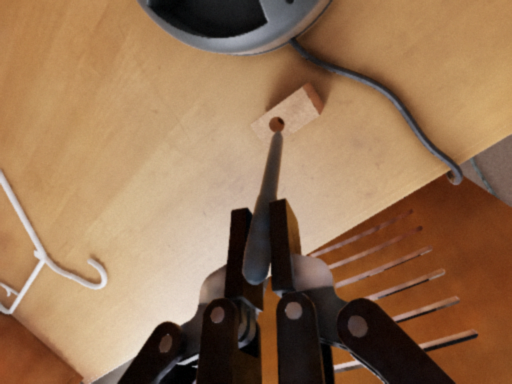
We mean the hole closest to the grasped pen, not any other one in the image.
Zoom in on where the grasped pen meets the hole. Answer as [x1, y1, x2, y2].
[250, 90, 350, 190]
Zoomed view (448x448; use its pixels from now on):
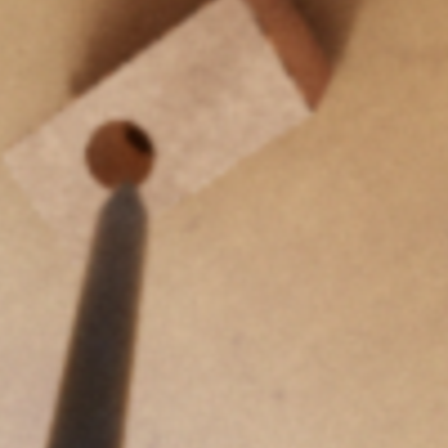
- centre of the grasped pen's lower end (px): (128, 186)
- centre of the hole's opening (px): (119, 156)
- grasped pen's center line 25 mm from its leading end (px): (118, 245)
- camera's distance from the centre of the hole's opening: 22.6 cm
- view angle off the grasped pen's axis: 20°
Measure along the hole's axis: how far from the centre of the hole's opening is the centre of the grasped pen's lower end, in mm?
Hard to tell at this size: roughly 4 to 28 mm. A closer look would help.
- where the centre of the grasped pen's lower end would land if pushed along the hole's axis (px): (139, 175)
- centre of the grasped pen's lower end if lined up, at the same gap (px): (107, 167)
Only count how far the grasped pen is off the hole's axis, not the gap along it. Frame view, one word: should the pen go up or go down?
up
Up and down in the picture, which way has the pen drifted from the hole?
Down
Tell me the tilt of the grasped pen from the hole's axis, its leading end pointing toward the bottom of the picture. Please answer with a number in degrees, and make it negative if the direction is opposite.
-7
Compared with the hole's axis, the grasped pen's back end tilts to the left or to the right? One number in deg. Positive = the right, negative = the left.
9
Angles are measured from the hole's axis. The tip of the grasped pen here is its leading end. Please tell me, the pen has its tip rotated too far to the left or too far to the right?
Too far to the left.
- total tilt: 11°
